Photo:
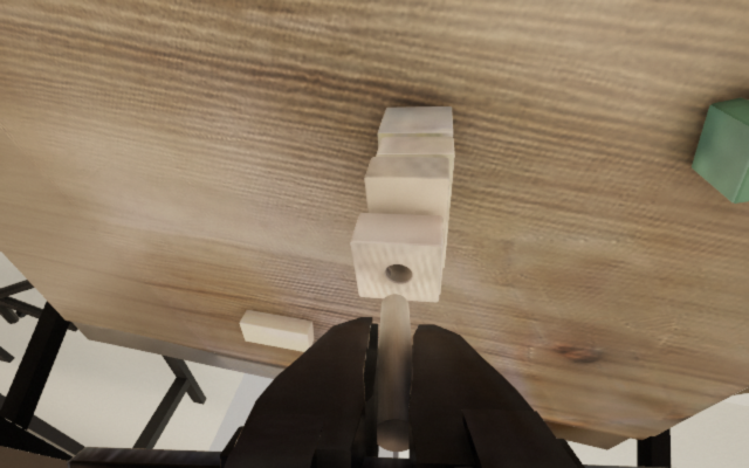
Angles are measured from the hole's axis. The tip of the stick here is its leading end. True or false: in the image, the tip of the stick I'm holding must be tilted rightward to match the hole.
True
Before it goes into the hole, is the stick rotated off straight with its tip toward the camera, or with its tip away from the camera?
It's rotated with its tip away from the camera.
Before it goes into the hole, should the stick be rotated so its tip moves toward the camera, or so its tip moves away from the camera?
It should be rotated so its tip moves toward the camera.
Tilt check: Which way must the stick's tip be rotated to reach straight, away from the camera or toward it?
The tip must be rotated 21° toward the camera.
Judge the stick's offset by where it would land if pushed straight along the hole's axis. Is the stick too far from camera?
Yes
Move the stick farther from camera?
No
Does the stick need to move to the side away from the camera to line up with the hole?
No
